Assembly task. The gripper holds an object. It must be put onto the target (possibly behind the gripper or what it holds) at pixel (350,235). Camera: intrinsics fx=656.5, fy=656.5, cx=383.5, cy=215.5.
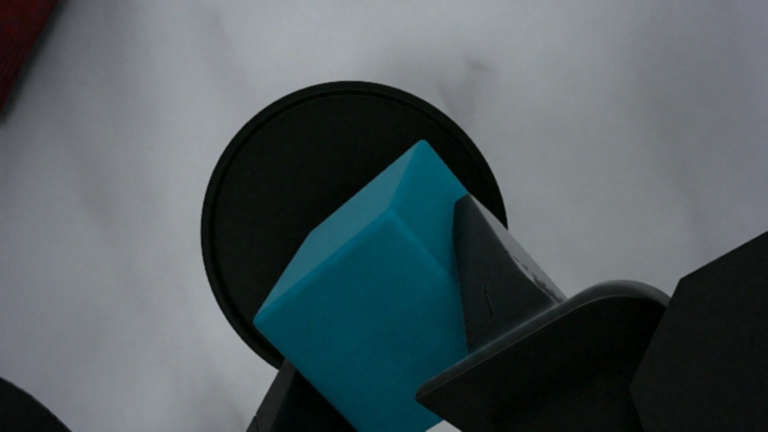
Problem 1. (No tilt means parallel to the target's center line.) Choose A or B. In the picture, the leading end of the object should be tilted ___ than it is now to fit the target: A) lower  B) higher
A
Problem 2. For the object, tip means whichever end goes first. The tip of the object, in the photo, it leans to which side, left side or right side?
right
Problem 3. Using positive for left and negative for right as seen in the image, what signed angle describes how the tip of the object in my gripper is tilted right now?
-7°
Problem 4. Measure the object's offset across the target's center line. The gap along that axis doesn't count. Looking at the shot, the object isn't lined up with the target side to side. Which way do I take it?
Left
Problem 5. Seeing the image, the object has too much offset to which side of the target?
The right
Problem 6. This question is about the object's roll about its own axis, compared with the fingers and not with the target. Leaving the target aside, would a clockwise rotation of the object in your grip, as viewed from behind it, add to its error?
Yes
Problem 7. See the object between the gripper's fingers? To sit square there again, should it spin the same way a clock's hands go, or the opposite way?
It should spin the opposite way to a clock's hands, by 2°.
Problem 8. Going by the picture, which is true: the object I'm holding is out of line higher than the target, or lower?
lower
